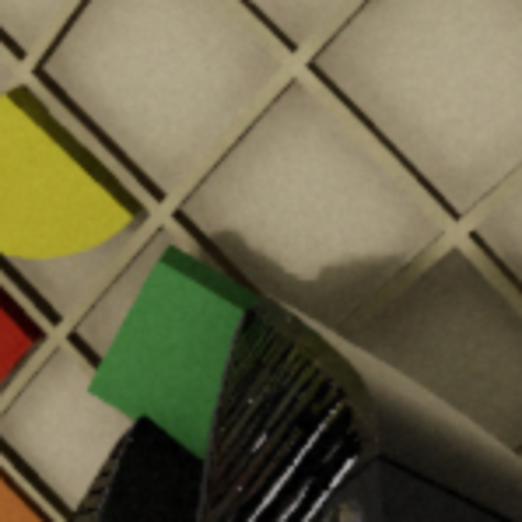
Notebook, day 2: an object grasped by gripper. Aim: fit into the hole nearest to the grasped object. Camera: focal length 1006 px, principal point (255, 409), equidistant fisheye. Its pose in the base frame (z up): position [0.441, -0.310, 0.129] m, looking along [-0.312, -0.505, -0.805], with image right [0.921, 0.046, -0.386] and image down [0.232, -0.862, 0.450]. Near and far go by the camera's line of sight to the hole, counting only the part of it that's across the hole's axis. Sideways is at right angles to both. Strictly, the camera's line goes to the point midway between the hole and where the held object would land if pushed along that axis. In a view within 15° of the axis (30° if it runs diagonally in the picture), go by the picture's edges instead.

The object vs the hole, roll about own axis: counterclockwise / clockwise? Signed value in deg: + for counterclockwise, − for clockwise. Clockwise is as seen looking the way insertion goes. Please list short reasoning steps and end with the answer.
Across its leading end, its midline runs from (131, 311) to (291, 406)
Matched to the hole, that would run from (139, 299) to (282, 416)
So it's rolled about 11° counterclockwise
Final answer: 11
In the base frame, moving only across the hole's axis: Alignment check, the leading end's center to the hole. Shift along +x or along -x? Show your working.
Move down in the image ≈ -4.8 mm, along [0.77, -0.64, 0.00]
Move farther from the camera ≈ 8.2 mm, along [-0.64, -0.77, 0.00]
x: -4.8 × 0.77 + 8.2 × -0.64 = -8.9 mm
Final answer: -x
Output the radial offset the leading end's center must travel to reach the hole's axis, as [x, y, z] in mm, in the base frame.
[-8.9, -3.2, 0.0]
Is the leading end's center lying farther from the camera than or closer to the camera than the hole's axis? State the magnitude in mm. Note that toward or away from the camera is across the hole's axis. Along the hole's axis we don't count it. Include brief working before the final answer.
Leading end at (211, 358), hole at (173, 349)
Gap along the axis ≈ 5.7 mm
Pushed straight in, it lands at (228, 343)
Its miss has a component of 44.6 px closer to the camera
Scale that way ≈ 5.47 px/mm
Offset = 44.6 / 5.47 = 8.2 mm
Final answer: Closer, 8.2 mm
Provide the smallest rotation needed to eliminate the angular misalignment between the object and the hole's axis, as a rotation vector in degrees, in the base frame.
[-7, -8, 0]
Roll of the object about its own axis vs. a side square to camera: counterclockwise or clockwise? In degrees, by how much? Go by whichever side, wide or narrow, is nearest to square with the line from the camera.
Clockwise, 4°
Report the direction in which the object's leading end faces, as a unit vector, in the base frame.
[-0.14, 0.13, -0.98]
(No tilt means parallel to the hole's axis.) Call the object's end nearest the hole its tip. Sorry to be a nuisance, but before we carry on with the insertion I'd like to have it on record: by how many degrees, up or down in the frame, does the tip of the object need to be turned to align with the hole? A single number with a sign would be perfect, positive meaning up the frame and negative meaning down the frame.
-11°
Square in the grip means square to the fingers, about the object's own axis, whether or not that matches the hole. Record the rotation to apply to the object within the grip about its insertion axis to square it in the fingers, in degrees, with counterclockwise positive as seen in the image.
-10°
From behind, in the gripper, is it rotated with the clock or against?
against
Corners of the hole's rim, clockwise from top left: (161, 223), (297, 364), (185, 463), (63, 337)
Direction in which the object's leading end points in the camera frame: [0.25, -0.59, 0.77]
